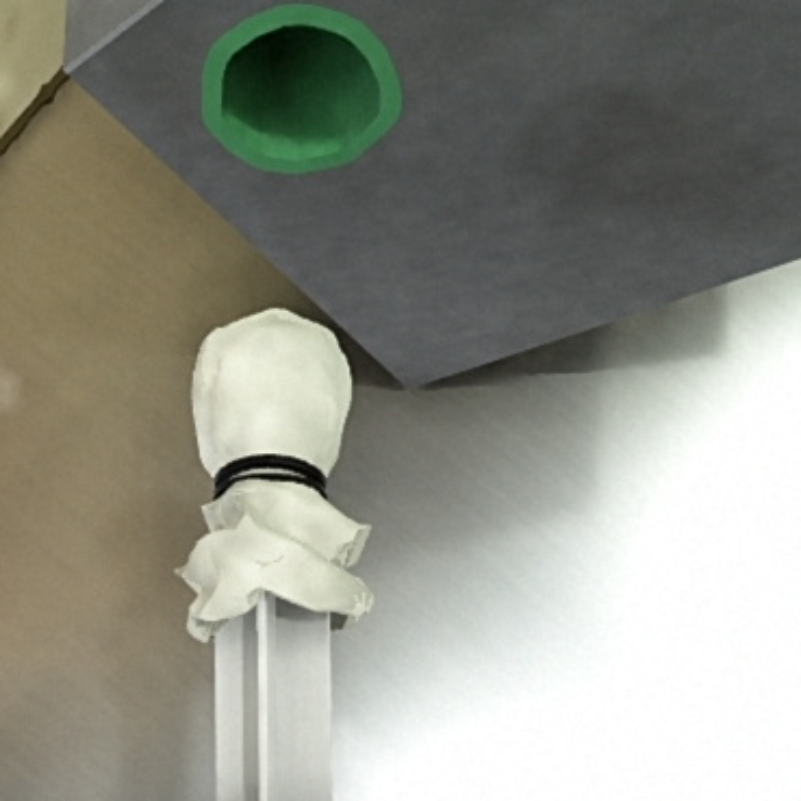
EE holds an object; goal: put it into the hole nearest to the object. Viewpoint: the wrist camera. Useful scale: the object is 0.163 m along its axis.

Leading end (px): x=271, y=333
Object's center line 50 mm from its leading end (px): x=276, y=740
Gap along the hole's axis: 32.2 mm
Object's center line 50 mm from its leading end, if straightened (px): x=254, y=741
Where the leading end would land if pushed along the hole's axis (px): x=282, y=80
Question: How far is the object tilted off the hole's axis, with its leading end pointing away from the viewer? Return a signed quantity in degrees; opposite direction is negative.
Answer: 1.0
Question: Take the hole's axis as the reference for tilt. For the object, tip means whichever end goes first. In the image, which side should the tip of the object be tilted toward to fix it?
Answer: Right
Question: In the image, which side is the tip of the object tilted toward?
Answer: Left
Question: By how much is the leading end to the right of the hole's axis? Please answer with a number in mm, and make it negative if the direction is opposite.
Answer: -2.2
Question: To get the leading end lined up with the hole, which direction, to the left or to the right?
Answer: Right
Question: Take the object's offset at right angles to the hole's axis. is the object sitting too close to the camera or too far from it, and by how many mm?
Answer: too close to the camera, 2.7 mm
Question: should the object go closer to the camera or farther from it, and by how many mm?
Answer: farther from the camera, 2.7 mm
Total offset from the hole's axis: 3.5 mm
